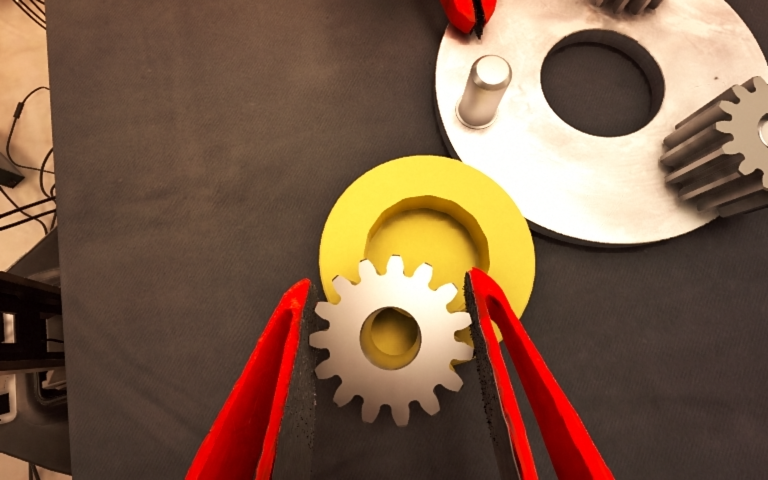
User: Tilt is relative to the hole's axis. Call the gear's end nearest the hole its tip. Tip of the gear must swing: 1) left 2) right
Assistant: 1
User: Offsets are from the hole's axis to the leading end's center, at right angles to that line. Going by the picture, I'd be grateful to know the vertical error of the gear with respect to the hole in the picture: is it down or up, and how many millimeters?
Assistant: Down, 25.0 mm
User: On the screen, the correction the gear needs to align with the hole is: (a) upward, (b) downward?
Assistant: (a) upward
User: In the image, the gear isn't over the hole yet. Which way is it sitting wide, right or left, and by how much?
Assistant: Left, 11.1 mm
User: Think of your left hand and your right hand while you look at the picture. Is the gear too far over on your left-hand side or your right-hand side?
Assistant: It's too far over on the left-hand side.
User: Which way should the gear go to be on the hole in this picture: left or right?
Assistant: right
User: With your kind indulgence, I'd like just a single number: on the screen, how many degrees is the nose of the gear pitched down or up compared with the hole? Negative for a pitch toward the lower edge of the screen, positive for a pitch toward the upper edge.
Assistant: +3°
